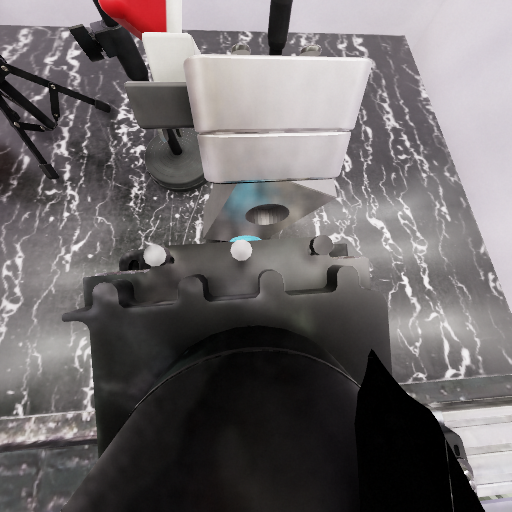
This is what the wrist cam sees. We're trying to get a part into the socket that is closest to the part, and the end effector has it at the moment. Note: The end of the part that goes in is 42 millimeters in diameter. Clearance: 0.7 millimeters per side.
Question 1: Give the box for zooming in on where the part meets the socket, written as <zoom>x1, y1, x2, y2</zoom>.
<zoom>170, 140, 340, 310</zoom>
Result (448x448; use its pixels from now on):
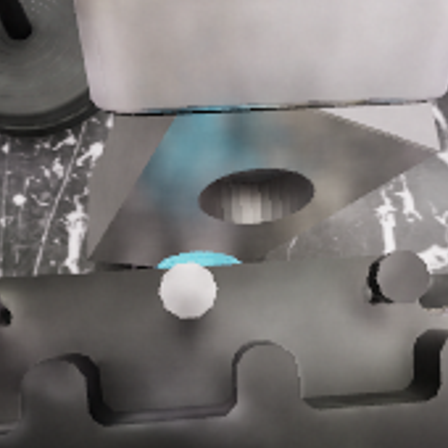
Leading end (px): (198, 269)
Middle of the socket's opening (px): (256, 199)
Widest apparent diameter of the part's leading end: 89 px
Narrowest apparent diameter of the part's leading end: 38 px
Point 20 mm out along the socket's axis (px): (260, 249)
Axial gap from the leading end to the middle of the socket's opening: 23 mm
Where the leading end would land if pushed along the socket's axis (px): (196, 215)
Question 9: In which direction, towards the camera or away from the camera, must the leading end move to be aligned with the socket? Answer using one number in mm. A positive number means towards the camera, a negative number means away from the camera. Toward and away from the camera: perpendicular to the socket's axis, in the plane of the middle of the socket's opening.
+11
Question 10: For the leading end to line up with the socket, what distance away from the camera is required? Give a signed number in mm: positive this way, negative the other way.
-11
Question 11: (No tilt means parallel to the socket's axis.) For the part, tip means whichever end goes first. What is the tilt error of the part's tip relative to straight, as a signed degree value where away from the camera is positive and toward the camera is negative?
+8°
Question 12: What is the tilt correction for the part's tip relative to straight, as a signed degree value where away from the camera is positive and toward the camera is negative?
-8°
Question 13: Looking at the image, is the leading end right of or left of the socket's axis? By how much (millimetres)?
24 mm left
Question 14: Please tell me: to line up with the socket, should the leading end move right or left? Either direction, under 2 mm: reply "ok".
Right
